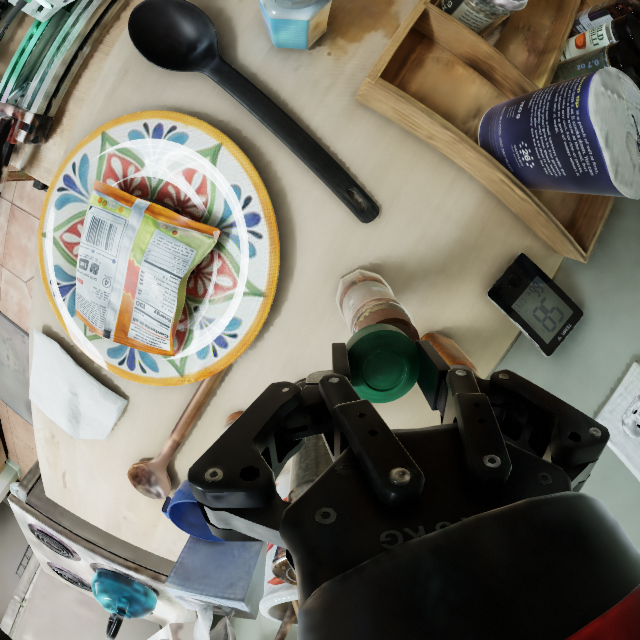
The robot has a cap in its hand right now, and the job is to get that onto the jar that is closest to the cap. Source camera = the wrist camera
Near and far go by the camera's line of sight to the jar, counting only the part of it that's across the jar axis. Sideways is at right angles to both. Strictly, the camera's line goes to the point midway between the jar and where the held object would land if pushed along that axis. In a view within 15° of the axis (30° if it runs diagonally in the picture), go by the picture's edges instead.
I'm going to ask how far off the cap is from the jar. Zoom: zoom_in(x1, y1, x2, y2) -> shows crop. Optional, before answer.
zoom_in(280, 270, 430, 420)
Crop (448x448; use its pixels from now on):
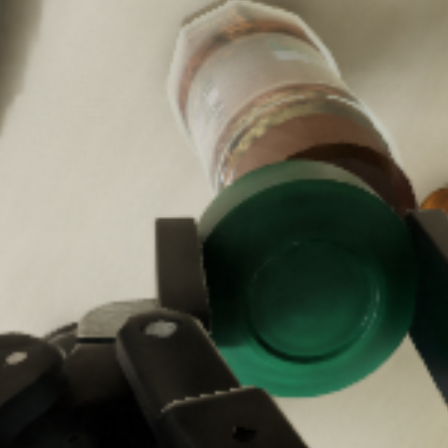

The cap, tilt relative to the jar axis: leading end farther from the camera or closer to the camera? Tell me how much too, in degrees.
Farther, 8°

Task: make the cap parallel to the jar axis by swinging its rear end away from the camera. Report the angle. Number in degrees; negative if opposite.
+8

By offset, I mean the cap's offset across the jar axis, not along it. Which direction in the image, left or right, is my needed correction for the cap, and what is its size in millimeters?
Right, 9.2 mm

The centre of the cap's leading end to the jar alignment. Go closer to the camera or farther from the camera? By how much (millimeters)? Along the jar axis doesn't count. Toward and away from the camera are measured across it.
Closer, 0.2 mm
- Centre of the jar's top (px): (331, 230)
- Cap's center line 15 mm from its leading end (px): (307, 293)
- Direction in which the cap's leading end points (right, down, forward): [0.01, -0.24, 0.97]
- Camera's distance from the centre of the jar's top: 18.1 cm
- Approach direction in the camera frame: [-0.04, -0.37, 0.93]
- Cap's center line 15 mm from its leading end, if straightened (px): (311, 303)
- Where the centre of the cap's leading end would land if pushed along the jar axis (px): (289, 252)
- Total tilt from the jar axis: 8°
